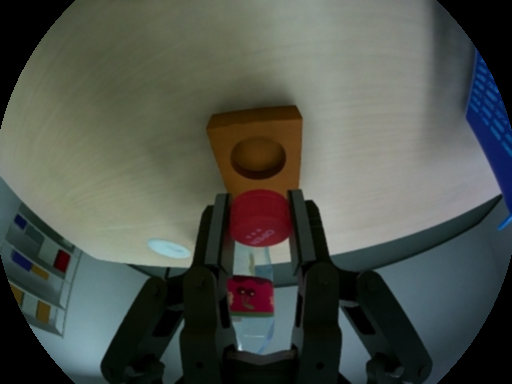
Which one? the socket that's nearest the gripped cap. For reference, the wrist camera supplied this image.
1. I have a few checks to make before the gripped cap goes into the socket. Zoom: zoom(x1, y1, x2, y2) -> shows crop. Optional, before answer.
zoom(180, 80, 330, 230)
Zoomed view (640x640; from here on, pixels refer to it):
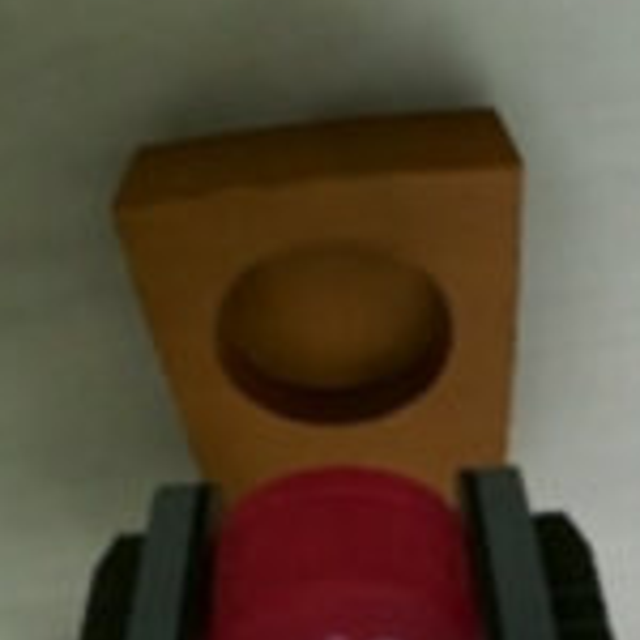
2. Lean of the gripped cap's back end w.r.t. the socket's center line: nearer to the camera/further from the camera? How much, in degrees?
Nearer, 1°
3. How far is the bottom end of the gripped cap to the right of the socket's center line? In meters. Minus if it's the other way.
0.000
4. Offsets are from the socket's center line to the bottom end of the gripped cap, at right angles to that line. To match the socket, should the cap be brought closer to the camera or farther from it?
Closer
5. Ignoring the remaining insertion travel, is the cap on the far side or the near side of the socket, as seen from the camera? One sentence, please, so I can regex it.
It is on the far side.
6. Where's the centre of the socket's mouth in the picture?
(333, 341)
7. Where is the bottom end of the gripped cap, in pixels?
(341, 549)
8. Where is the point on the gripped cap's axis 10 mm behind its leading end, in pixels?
(342, 622)
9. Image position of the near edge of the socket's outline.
(330, 238)
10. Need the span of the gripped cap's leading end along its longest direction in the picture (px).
248 px
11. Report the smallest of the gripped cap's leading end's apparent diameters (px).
149 px
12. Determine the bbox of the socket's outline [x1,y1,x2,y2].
[213, 239, 453, 425]
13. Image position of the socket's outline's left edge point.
(214, 345)
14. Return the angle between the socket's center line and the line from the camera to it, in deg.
39°
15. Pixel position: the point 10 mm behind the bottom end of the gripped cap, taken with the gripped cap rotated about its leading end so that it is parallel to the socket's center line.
(343, 623)
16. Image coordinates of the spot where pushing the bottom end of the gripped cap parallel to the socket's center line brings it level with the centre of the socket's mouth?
(336, 355)
